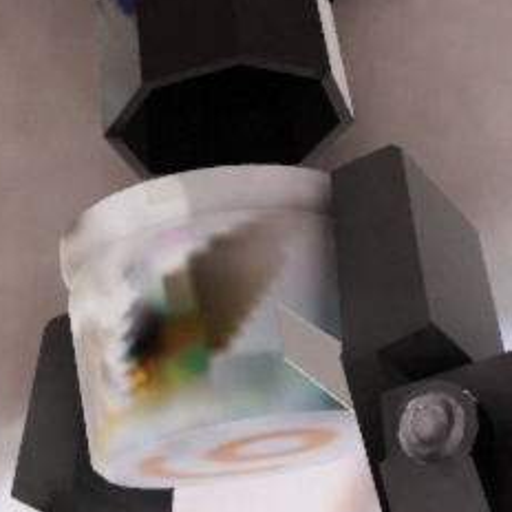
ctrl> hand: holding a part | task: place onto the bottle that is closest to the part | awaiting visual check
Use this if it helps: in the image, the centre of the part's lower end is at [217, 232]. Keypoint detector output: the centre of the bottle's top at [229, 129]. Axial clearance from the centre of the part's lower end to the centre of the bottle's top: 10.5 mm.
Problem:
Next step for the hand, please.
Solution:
Swing the part's tail end 2° to the left and 4° nearer to the camera, pivoting on its leading end. Shift the part 3 mm to the right and 2 mm nearer to the camera. Then guide it straight on.
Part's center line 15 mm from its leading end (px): [242, 383]
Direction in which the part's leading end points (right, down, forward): [-0.17, -0.83, 0.54]
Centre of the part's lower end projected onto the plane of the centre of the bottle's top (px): [206, 142]
